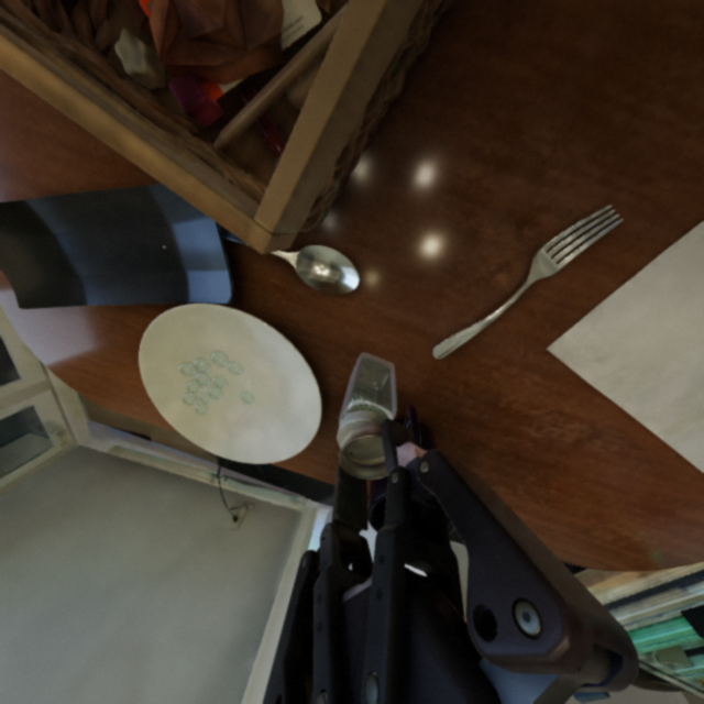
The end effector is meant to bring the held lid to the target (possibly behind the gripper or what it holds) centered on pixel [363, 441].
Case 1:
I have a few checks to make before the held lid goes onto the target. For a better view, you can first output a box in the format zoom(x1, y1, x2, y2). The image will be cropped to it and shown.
zoom(300, 380, 420, 500)
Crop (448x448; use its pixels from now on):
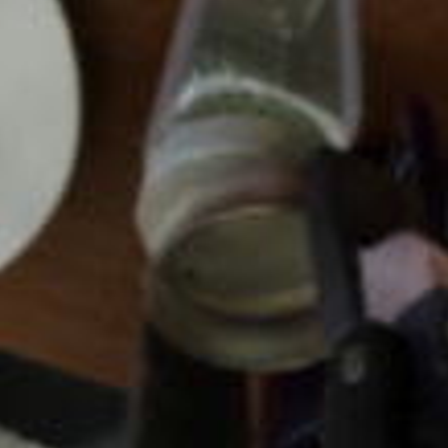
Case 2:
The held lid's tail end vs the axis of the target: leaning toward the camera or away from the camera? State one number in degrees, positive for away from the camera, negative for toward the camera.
2
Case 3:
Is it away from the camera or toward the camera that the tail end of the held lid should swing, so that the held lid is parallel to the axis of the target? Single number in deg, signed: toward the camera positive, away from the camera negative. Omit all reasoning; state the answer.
2
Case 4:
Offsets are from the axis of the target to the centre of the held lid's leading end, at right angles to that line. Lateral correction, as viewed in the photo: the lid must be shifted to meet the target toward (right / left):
Left
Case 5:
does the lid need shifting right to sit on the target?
no
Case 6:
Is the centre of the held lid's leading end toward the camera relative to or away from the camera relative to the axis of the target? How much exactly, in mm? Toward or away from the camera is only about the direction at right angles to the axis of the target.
toward, 4.5 mm
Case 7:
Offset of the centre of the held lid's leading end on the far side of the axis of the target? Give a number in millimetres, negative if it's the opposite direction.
-4.5
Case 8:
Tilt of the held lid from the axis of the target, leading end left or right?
left
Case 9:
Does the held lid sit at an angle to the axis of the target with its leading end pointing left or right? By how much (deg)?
left, 10°
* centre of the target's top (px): [236, 230]
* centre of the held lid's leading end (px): [261, 242]
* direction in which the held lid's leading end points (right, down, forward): [-0.04, -0.47, 0.88]
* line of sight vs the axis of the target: 46°
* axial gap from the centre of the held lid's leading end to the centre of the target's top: 6.3 mm
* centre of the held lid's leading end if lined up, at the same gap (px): [233, 255]
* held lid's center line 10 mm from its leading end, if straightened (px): [258, 286]
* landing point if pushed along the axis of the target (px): [264, 217]
